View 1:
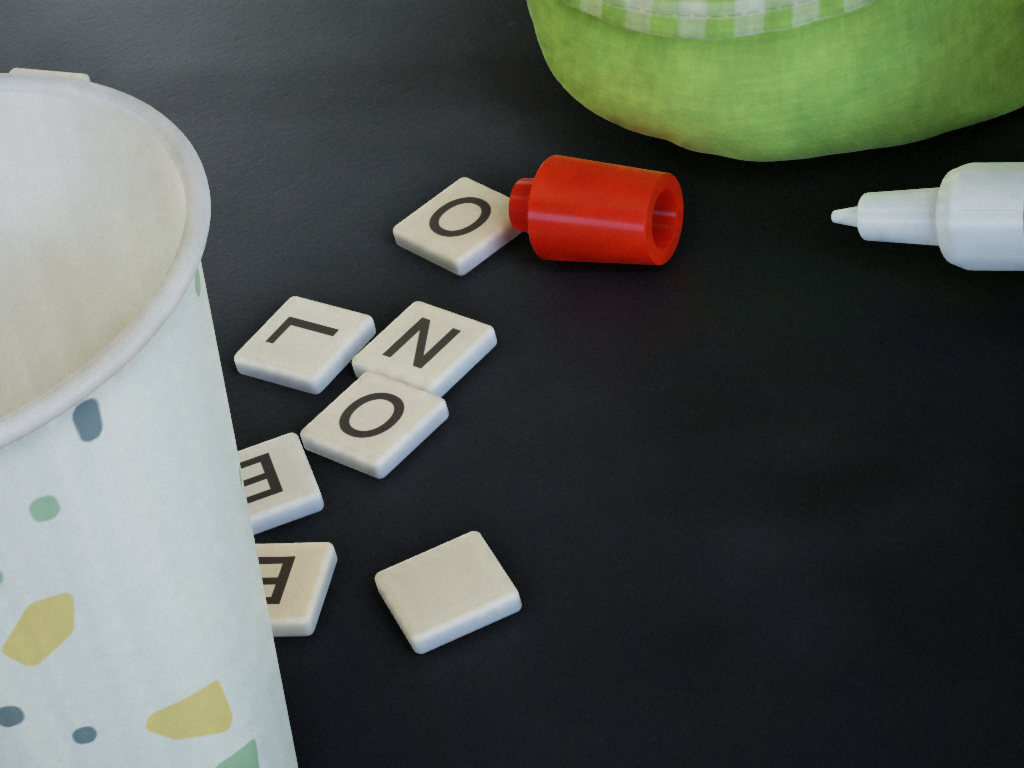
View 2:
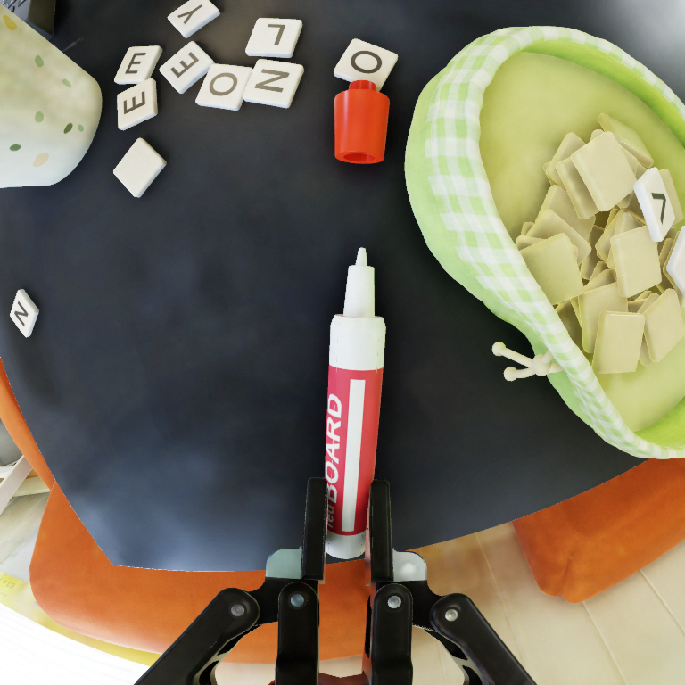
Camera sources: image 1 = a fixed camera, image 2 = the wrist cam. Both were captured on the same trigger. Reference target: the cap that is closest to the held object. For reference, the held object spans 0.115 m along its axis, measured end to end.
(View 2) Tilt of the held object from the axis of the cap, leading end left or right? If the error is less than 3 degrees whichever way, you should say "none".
none
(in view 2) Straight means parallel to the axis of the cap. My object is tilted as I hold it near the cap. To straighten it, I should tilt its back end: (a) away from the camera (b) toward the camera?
a
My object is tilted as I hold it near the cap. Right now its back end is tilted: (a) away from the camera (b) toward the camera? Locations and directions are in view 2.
b
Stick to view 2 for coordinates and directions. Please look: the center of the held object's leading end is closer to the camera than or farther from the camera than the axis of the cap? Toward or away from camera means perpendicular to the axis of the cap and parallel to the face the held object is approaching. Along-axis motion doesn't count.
closer
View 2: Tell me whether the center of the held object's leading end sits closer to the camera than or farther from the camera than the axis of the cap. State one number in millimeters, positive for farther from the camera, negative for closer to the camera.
-2.4
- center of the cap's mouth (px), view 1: [664, 219]
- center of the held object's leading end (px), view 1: [832, 216]
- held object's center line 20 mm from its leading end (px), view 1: [941, 216]
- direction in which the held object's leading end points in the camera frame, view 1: [-0.86, -0.02, 0.51]
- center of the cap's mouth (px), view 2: [359, 157]
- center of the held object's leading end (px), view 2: [362, 248]
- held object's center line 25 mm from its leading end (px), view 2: [358, 324]
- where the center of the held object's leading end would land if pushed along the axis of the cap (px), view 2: [366, 156]
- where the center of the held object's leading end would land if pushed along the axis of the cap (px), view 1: [667, 200]
